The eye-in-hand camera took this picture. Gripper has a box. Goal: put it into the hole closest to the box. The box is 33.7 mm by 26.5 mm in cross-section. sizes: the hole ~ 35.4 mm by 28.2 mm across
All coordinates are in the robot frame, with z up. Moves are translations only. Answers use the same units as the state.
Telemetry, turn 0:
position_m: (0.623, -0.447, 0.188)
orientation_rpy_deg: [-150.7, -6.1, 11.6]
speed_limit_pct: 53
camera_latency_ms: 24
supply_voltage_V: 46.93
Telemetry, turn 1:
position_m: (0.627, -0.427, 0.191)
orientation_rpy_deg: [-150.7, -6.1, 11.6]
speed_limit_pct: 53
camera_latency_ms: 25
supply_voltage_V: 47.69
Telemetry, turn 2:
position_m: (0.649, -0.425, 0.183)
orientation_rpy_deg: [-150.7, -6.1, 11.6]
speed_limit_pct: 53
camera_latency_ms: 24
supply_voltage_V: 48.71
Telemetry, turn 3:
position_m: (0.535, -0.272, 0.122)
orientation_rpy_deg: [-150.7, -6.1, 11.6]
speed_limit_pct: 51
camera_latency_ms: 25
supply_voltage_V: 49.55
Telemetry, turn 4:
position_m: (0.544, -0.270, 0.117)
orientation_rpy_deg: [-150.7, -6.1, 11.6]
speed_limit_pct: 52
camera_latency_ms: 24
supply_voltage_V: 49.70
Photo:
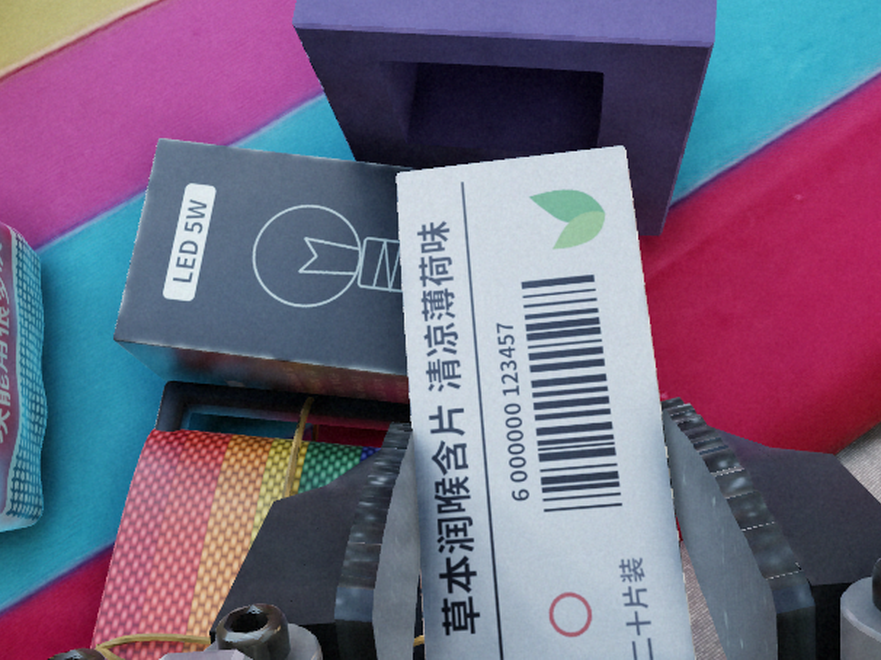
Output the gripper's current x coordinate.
0.544 m

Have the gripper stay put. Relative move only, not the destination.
(0.000, 0.000, 0.000)

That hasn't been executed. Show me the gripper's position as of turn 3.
(0.535, -0.272, 0.122)
